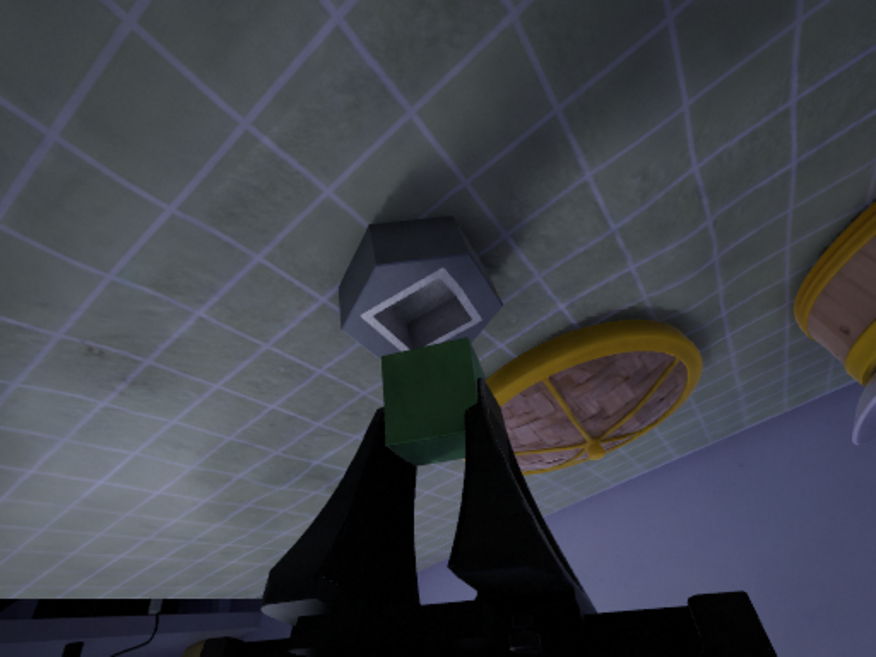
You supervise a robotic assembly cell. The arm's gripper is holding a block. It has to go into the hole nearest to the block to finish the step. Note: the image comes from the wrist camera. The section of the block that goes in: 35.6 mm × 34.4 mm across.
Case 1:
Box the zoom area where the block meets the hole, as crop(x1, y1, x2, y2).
crop(290, 140, 600, 450)
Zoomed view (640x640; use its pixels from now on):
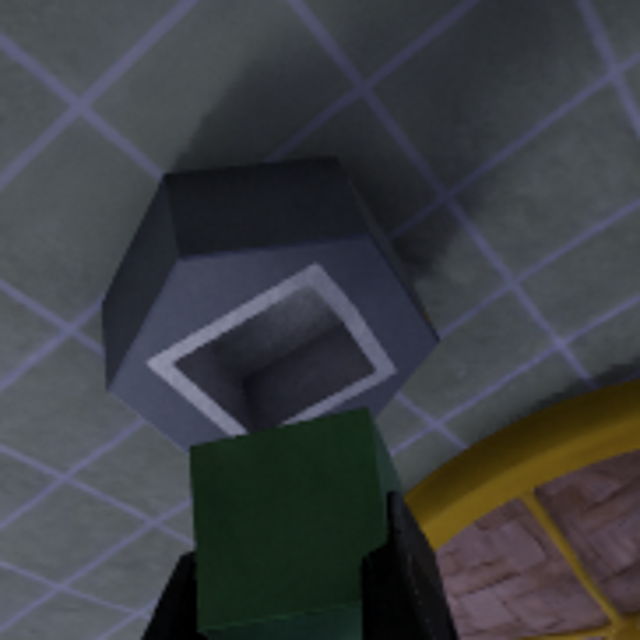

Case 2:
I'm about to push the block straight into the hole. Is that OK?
No. Swing the block's rear end 9° to the right and 9° toward the viewer, pivoting on its leading end. Turn it 11° anticlockwise, as seen from its rear end. Shift the block 0.8 mm to the right and 8.9 mm away from the viewer. Then push it straight in.

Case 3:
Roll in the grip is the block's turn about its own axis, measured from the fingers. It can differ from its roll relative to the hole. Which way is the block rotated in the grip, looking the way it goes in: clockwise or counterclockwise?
clockwise

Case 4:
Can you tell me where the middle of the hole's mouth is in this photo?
x=279, y=366

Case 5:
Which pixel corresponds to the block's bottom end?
x=302, y=462

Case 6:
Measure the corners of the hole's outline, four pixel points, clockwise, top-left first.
x=170, y=363, x=310, y=280, x=379, y=369, x=254, y=438

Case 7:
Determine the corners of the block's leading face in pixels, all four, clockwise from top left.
x=187, y=444, x=368, y=402, x=403, y=479, x=248, y=511

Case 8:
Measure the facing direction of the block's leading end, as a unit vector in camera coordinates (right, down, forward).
[-0.09, -0.84, 0.54]

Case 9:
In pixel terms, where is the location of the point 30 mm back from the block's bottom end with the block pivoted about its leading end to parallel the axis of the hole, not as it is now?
x=338, y=594

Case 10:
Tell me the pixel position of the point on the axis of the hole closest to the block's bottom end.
x=313, y=486

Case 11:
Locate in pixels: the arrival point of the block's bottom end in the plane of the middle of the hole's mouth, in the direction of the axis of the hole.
x=269, y=342

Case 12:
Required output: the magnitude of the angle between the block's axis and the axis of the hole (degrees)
13°
